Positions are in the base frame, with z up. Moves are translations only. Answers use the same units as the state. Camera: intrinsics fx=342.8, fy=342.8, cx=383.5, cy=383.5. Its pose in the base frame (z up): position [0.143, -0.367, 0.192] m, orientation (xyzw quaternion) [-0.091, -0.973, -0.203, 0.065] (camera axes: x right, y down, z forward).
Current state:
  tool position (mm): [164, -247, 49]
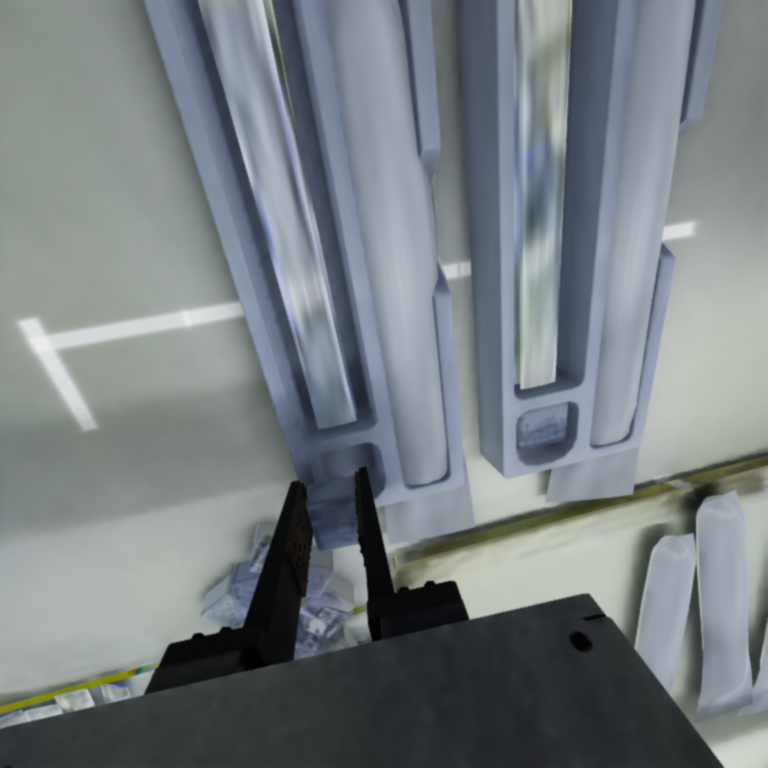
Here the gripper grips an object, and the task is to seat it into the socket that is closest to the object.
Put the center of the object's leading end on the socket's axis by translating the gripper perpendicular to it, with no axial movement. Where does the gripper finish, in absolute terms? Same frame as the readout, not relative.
[155, -260, 49]
